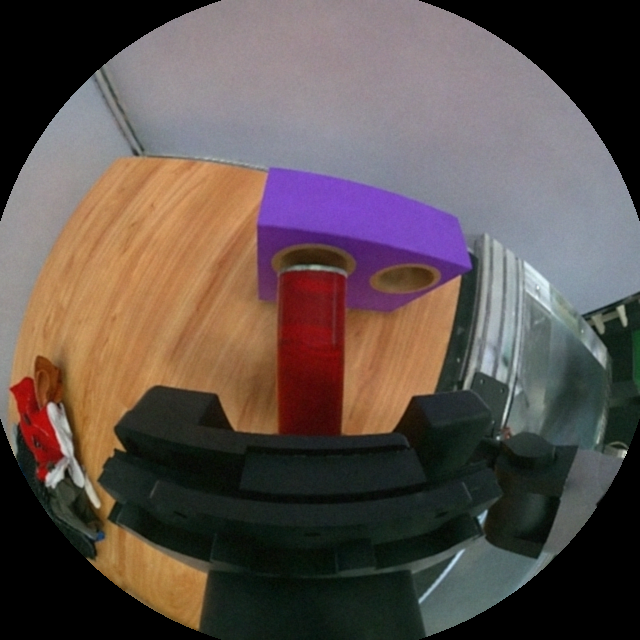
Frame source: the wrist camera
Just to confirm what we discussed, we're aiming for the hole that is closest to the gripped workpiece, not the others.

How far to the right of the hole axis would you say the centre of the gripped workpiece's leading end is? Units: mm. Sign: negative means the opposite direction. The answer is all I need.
0
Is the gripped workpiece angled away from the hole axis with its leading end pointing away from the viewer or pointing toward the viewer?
Toward
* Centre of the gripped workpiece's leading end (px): (312,273)
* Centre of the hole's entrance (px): (313,266)
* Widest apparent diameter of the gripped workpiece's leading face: 69 px
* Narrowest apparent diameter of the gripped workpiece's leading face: 15 px
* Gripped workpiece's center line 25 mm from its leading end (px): (311,316)
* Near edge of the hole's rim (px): (314,248)
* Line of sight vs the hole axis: 63°
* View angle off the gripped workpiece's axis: 77°
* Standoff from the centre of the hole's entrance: 5 mm
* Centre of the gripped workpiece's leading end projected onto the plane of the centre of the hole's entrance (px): (312,266)
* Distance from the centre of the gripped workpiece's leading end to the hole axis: 1 mm
